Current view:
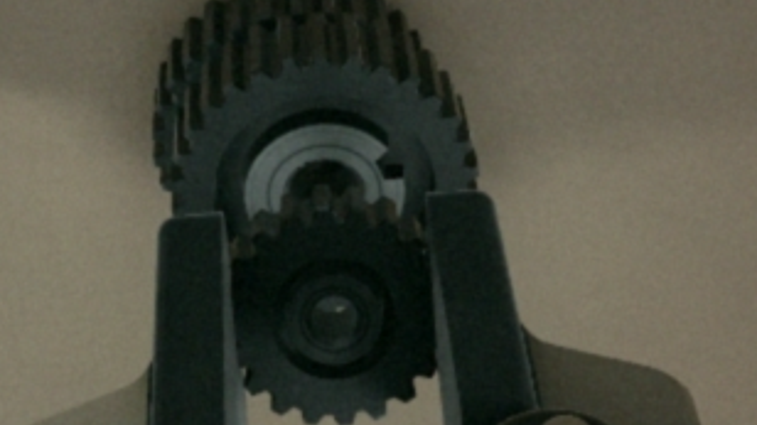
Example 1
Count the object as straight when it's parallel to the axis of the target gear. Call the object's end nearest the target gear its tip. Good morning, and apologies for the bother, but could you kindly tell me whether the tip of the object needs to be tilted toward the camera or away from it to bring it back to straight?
Toward
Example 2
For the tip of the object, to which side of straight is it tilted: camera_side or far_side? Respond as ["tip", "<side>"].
["tip", "far_side"]
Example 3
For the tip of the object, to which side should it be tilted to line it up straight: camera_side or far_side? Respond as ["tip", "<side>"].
["tip", "camera_side"]
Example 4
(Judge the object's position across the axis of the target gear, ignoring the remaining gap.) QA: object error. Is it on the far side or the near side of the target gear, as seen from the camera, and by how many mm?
Far side, 3 mm
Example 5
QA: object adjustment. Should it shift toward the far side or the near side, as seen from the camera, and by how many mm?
Near side, 3 mm
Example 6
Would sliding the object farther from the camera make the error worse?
Yes
